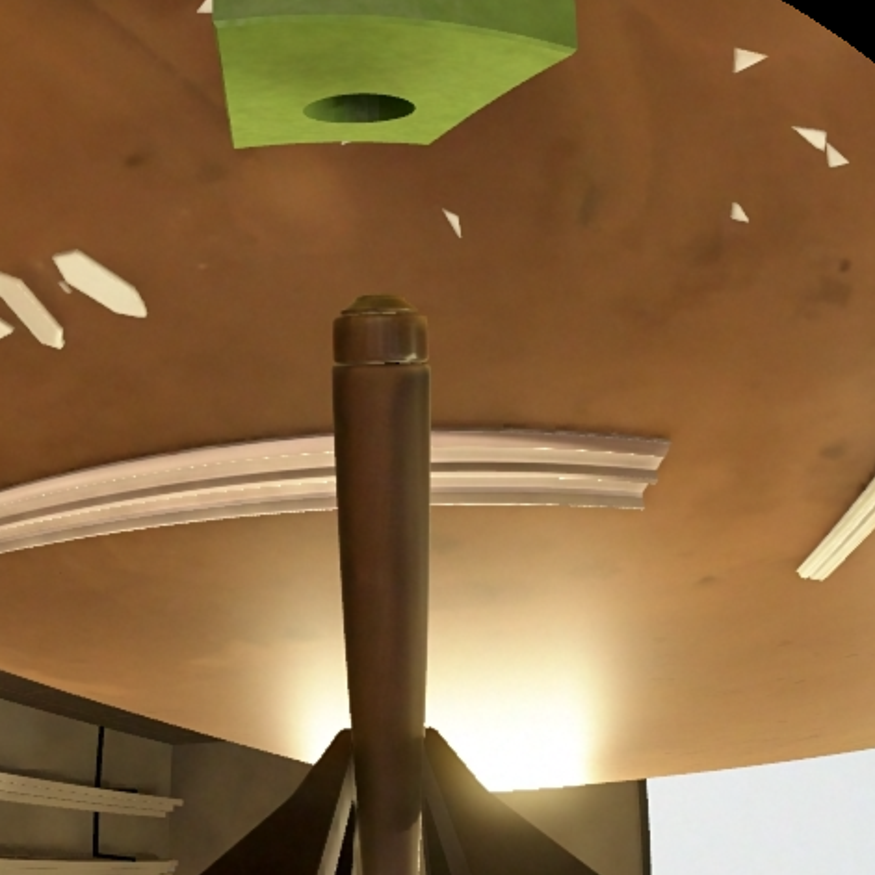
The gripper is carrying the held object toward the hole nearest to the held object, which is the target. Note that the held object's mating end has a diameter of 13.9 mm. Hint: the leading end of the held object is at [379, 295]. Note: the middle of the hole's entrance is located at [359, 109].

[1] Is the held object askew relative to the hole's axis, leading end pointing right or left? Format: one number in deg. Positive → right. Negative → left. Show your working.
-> Leading end at [379, 295]
50 mm back along its center line: [385, 607]
If it were straight, that would be at [385, 591]
The difference has a component of 0.6 px left
At about 5.81 px/mm, that's 0.6 / 5.81 = 0.1 mm
Its rear end leans asin(0.1 / 50) = 0° that way
=> 0
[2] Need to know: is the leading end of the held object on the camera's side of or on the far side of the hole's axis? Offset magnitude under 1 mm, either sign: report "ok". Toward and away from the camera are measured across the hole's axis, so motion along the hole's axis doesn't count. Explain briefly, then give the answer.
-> Leading end at [379, 295], hole at [359, 109]
Gap along the axis ≈ 30.4 mm
Pushed straight in, it lands at [374, 101]
Its miss has a component of 7.6 px towards the camera
Scale that way ≈ 1.98 px/mm
Offset = 7.6 / 1.98 = 3.8 mm
=> Camera's side
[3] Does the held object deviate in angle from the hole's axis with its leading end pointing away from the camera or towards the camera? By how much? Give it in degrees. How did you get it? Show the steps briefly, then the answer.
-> Leading end at [379, 295]
50 mm back along its center line: [385, 607]
If it were straight, that would be at [385, 591]
The difference has a component of 17.5 px towards the camera
At about 3.11 px/mm, that's 17.5 / 3.11 = 5.6 mm
Its rear end leans asin(5.6 / 50) = 6° that way, so its leading end points away from the camera
=> Away, 6°
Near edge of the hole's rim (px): [358, 93]
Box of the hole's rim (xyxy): [302, 93, 415, 123]
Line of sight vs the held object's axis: 85°
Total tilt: 6°
